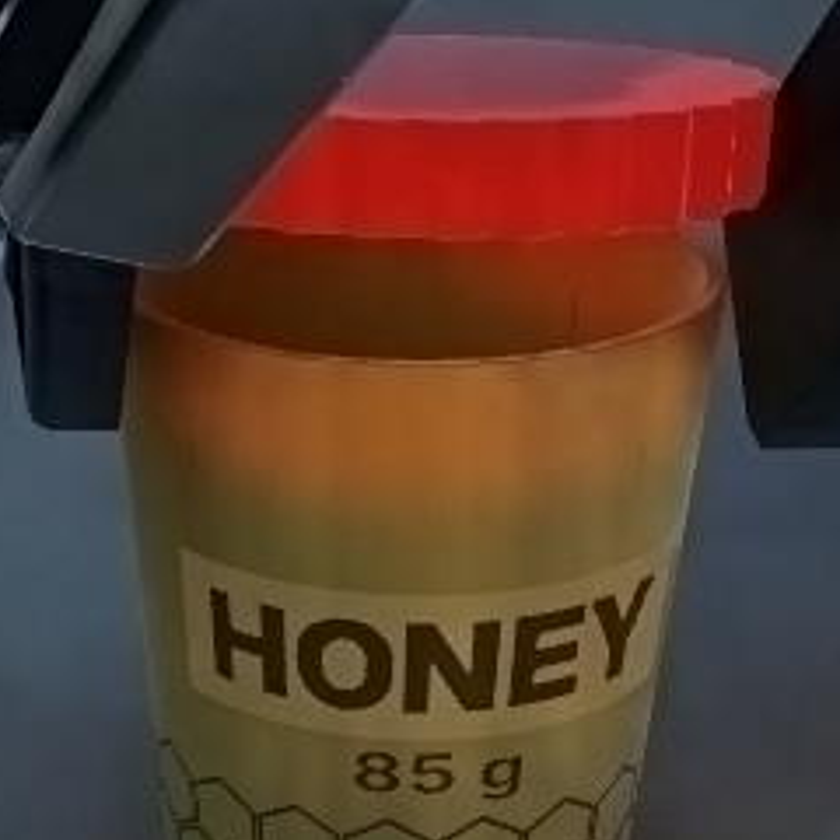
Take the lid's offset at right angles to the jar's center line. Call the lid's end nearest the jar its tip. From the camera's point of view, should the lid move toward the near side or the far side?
Toward the near side.
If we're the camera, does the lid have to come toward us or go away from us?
toward us
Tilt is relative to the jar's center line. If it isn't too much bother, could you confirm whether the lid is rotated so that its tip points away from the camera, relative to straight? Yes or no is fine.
No
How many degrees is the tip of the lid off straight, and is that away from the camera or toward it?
6°, toward the camera
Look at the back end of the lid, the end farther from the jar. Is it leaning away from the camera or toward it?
Away
